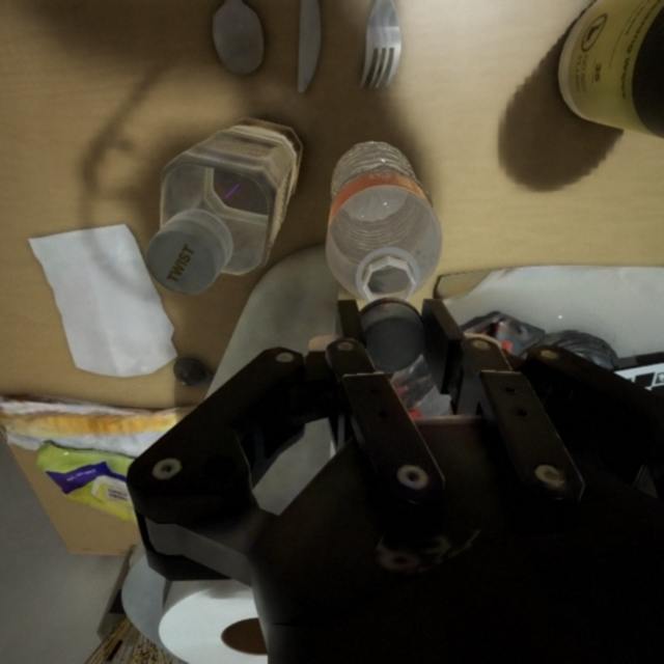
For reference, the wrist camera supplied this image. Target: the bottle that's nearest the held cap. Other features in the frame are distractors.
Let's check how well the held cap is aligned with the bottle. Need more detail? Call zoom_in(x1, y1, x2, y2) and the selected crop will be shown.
zoom_in(280, 230, 440, 390)
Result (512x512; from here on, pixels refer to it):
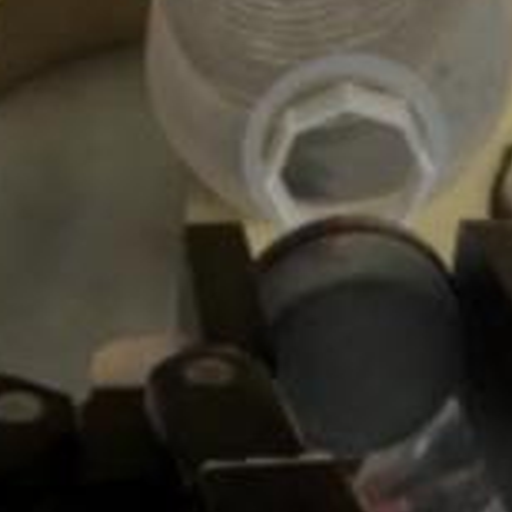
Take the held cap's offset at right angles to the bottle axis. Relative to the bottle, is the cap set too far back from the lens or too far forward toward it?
Too far back from the lens, 2 mm.
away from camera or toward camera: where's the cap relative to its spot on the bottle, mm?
away from camera, 2 mm
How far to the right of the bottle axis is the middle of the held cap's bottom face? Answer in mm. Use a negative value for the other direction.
-4
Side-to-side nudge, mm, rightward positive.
4 mm
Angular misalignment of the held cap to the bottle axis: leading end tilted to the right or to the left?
left
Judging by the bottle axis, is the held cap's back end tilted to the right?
yes
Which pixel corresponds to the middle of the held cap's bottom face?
[343, 324]
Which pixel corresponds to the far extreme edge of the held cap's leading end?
[360, 422]
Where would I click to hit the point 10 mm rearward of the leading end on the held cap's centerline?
[356, 363]
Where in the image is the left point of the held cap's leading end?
[226, 348]
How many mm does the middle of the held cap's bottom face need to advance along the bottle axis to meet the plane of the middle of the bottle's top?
35 mm
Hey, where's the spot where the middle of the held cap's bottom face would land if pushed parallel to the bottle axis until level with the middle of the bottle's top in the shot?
[324, 197]
